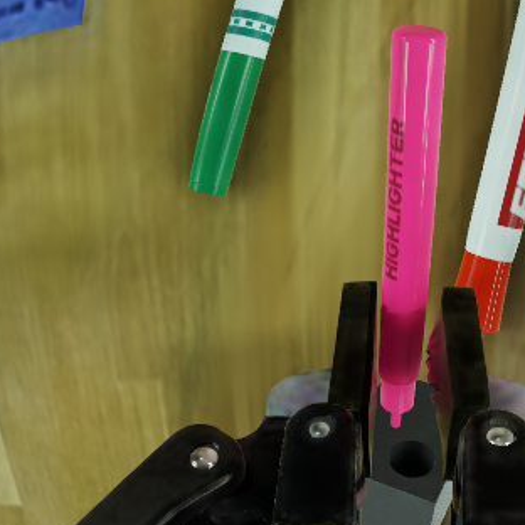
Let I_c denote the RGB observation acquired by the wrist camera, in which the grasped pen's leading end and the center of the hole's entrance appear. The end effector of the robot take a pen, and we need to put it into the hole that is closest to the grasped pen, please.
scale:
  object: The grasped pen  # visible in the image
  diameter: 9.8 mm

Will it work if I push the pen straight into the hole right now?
No. Shift the pen 5.3 mm right and 1.6 mm towards the camera. Then guide it straight in.
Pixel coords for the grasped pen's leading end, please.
(395, 426)
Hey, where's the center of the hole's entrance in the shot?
(412, 458)
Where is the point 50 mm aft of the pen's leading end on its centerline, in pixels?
(405, 264)
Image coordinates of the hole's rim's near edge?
(409, 477)
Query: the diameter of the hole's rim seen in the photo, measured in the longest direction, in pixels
47 px
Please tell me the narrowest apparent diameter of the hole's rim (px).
37 px
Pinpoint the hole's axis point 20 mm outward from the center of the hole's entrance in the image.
(419, 408)
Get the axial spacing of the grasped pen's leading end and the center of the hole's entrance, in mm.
10.5 mm
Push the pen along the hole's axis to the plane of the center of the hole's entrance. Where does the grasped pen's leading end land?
(393, 451)
